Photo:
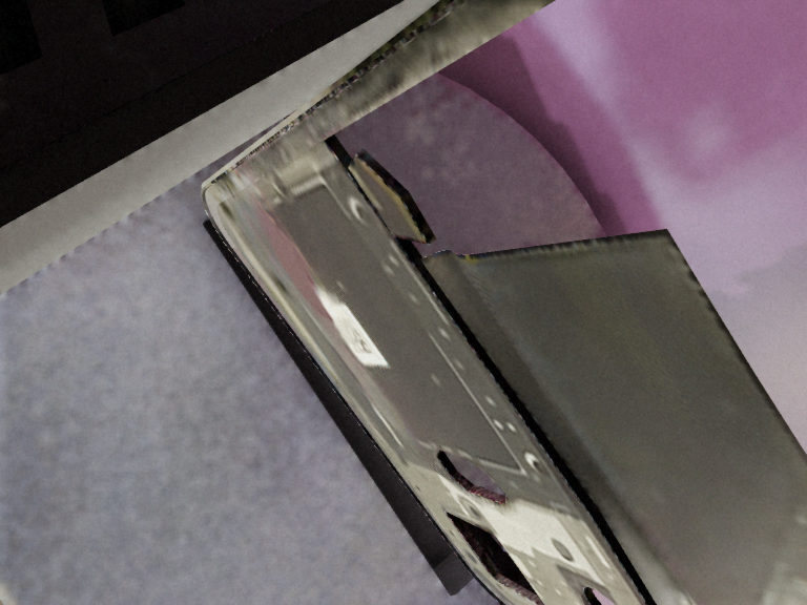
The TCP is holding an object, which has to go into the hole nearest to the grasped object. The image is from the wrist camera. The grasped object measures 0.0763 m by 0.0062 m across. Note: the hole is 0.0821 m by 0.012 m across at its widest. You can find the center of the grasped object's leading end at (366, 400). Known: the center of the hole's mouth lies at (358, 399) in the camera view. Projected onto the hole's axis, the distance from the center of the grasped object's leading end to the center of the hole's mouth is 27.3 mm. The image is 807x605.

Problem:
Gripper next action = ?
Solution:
Twist the object 4° clockwise, as seen from its back end. Shift the object 0.009 m farther from the camera. Then guide it straight in.
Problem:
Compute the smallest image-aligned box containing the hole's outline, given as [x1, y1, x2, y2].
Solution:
[200, 185, 498, 598]
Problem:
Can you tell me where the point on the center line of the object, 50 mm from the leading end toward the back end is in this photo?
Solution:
(572, 446)
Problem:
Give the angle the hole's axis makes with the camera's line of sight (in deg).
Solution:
21°
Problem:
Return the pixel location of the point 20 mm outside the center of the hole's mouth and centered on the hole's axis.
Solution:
(403, 405)
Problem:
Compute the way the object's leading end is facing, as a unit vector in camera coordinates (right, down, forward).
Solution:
[-0.42, 0.02, 0.91]
